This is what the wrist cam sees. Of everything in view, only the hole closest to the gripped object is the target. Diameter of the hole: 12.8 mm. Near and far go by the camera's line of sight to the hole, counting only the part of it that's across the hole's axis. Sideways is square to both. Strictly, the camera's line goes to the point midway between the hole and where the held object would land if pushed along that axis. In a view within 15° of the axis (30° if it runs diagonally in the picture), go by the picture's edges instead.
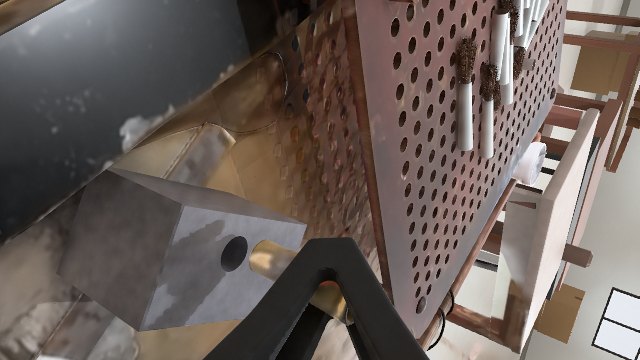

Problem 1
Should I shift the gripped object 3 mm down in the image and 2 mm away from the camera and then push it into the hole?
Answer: Yes. It's already straight, so go ahead.
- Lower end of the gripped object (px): (259, 254)
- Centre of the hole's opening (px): (234, 254)
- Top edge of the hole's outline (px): (243, 236)
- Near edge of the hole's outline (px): (223, 248)
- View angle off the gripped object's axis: 57°
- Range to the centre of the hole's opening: 17.2 cm
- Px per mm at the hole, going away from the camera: 1.8
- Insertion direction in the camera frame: [-0.81, -0.28, 0.51]

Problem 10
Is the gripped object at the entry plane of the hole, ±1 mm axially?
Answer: No
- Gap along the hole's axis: 10 mm
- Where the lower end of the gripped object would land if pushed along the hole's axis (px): (236, 243)
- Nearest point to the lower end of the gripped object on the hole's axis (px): (257, 265)
